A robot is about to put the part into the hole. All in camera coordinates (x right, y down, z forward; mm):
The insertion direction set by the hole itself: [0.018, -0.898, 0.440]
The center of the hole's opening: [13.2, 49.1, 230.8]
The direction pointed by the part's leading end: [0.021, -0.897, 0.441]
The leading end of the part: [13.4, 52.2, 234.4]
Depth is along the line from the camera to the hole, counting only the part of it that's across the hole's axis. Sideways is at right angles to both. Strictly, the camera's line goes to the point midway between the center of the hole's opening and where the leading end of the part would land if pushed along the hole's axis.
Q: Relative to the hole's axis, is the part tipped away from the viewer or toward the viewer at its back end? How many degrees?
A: 0°
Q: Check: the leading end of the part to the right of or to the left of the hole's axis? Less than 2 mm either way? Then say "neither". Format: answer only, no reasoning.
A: neither
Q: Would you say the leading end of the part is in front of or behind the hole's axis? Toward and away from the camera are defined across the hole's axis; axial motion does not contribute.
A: Behind
